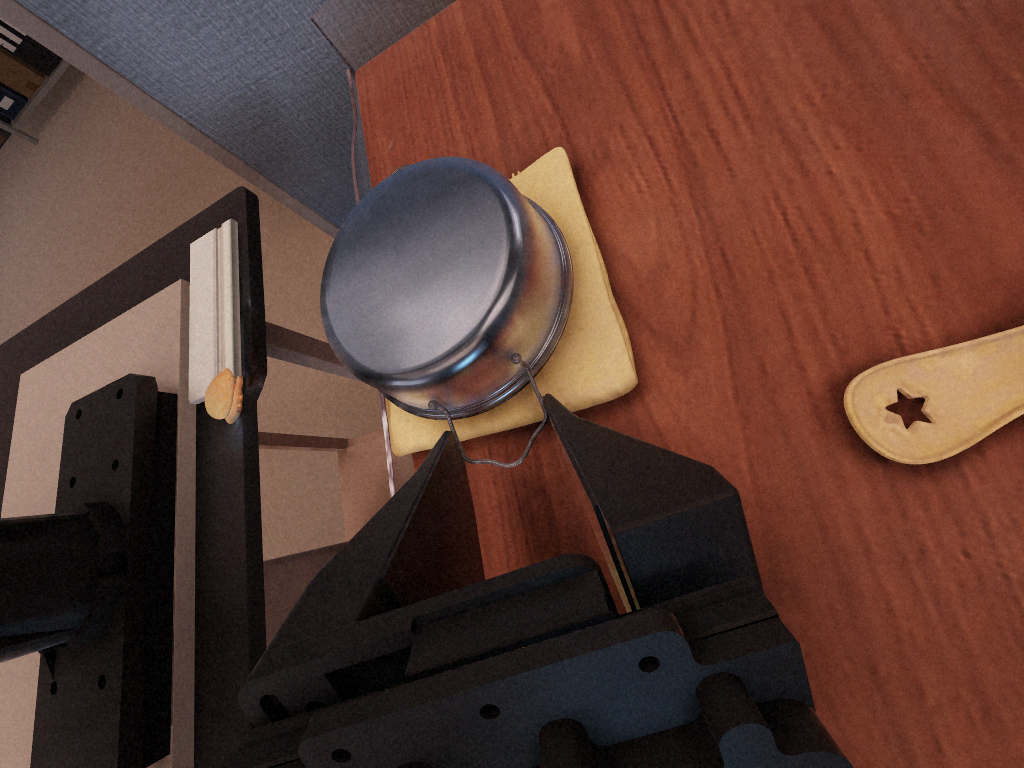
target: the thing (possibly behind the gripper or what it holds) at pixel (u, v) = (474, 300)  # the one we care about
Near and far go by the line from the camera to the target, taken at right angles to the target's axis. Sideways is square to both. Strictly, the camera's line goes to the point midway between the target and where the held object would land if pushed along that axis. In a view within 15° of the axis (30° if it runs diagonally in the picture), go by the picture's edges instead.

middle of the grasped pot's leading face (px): [455, 299]
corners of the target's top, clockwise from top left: [362, 246], [562, 144], [637, 380], [388, 453]
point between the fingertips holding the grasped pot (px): [503, 427]
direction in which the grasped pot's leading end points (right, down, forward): [0.37, 0.20, 0.91]
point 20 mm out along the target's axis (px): [449, 279]
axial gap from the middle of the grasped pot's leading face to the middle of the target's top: 2.3 mm
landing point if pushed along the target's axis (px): [458, 302]

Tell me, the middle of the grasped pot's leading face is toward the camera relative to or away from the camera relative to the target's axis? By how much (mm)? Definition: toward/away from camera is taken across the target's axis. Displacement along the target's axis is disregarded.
6.1 mm away

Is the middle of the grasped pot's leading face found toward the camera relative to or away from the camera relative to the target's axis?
away

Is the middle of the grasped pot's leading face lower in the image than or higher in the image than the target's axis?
lower
